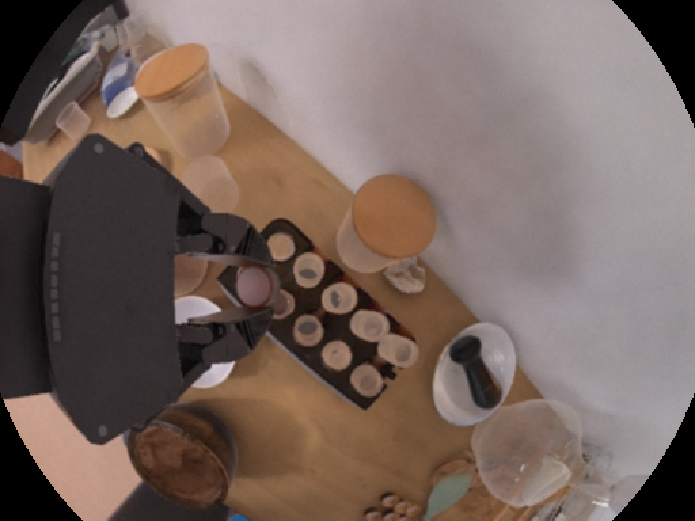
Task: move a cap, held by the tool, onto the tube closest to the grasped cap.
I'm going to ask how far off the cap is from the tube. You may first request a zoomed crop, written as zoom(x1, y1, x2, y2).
zoom(200, 230, 340, 370)
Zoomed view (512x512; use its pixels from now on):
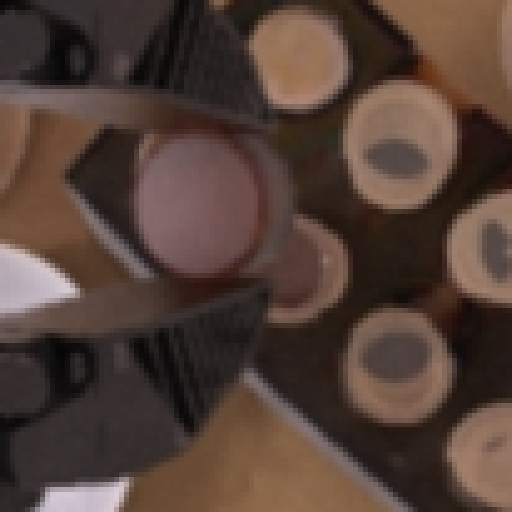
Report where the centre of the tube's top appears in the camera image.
(281, 267)
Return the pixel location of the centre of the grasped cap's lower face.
(228, 202)
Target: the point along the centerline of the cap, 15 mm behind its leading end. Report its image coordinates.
(197, 205)
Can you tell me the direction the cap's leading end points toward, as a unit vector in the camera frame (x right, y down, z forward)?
[0.08, 0.06, 0.99]
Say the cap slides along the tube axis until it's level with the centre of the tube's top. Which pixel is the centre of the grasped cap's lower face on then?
(252, 213)
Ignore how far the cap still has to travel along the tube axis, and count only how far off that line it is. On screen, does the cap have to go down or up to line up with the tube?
Down
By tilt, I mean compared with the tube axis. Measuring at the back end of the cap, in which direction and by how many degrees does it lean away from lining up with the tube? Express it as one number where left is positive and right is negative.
+14.6°
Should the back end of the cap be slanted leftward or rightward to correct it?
It should be slanted rightward.
